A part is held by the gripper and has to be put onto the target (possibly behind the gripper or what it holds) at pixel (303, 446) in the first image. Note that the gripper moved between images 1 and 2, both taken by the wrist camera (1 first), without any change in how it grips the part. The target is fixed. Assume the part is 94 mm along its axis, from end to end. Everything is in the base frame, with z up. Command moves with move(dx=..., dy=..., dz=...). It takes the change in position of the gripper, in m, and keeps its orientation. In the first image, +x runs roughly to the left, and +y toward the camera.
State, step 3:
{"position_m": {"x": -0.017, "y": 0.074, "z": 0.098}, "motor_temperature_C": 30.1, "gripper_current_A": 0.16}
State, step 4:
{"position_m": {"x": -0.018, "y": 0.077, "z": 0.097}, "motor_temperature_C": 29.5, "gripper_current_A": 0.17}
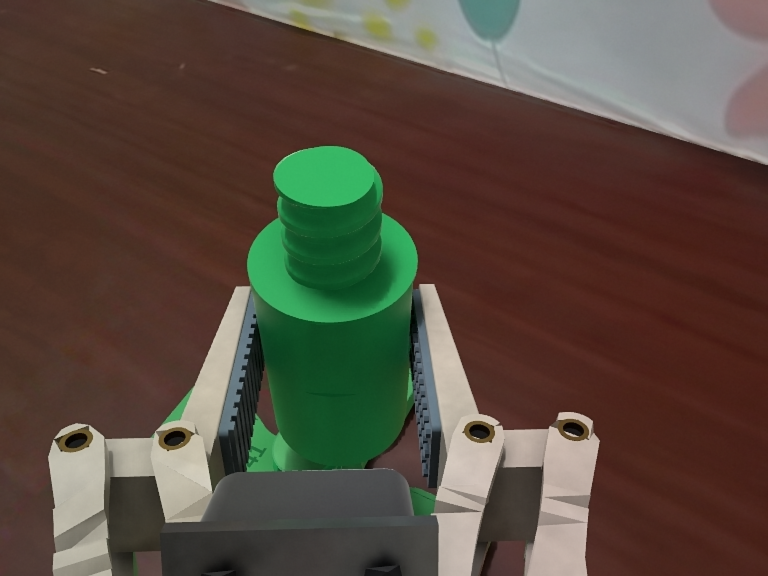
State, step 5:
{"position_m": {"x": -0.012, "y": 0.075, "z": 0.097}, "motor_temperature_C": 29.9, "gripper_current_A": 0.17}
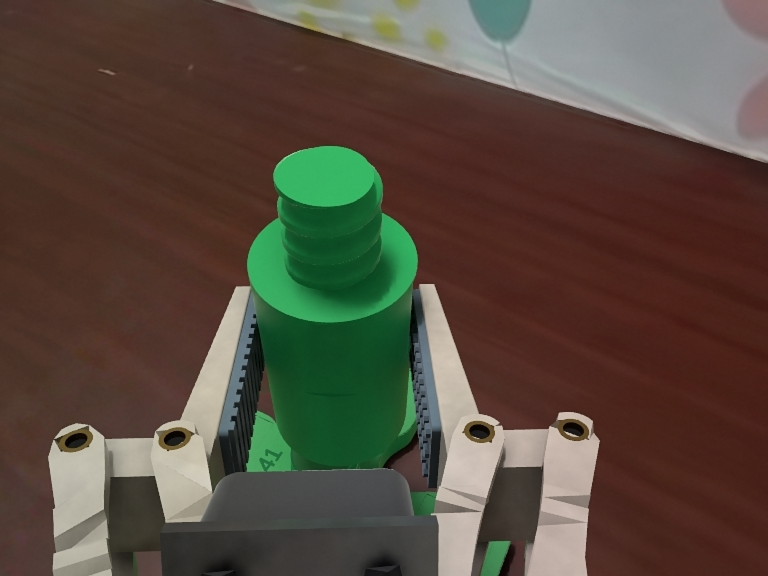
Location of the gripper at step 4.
{"x": -0.018, "y": 0.077, "z": 0.097}
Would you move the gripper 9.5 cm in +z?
move(dx=0.000, dy=0.000, dz=0.095)
